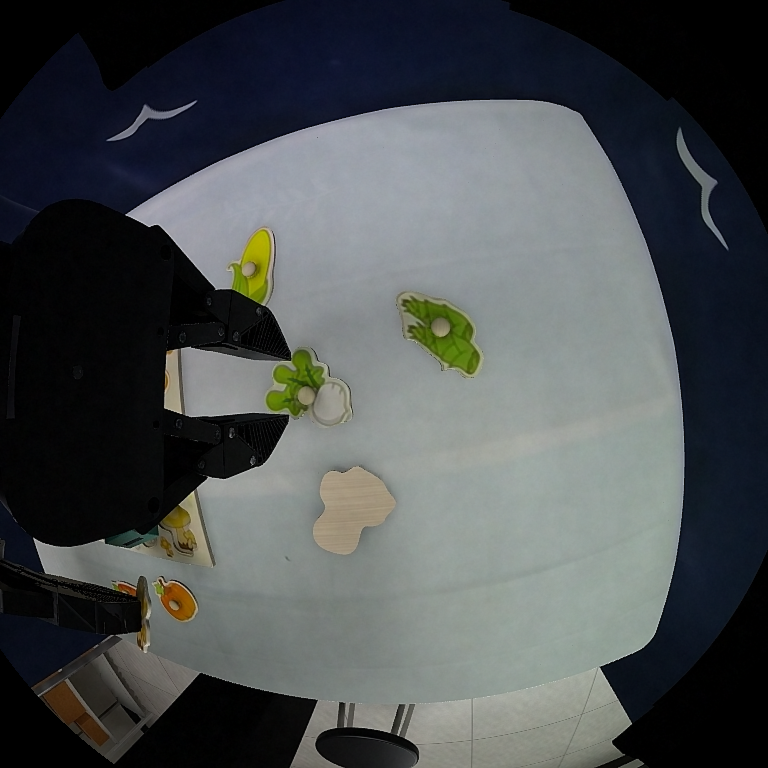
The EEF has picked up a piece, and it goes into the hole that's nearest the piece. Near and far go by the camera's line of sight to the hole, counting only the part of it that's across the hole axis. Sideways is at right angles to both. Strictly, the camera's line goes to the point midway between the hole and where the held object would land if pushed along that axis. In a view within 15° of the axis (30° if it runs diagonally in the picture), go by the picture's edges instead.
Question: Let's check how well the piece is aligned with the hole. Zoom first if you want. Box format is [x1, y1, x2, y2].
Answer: [50, 500, 210, 660]
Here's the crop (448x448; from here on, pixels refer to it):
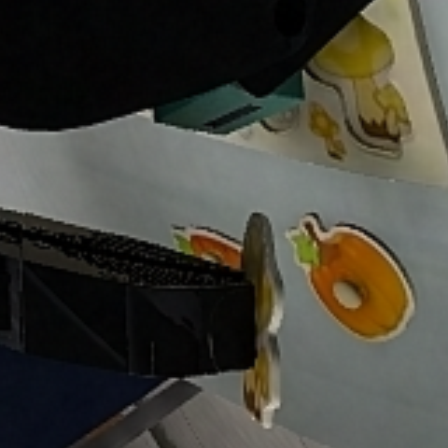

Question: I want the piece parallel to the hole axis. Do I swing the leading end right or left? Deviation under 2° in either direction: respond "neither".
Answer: Left

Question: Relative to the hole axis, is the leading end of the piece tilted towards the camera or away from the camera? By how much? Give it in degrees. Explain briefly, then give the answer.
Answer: If it were straight, the piece would be seen about 81° from end-on
It's seen about 69° from end-on
Its rear end leans 81 - 69 = 12° towards the camera, so its leading end points away from the camera
Answer: Away, 12°

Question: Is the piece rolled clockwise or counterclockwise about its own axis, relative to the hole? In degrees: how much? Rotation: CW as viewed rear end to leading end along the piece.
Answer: Counterclockwise, 12°
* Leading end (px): (255, 214)
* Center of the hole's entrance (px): (231, 116)
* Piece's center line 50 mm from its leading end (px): (262, 369)
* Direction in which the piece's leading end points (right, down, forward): [-0.37, -0.58, 0.73]
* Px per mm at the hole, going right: 3.0
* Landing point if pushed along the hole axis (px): (245, 127)
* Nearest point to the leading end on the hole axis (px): (241, 208)
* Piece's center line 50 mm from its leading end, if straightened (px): (285, 373)
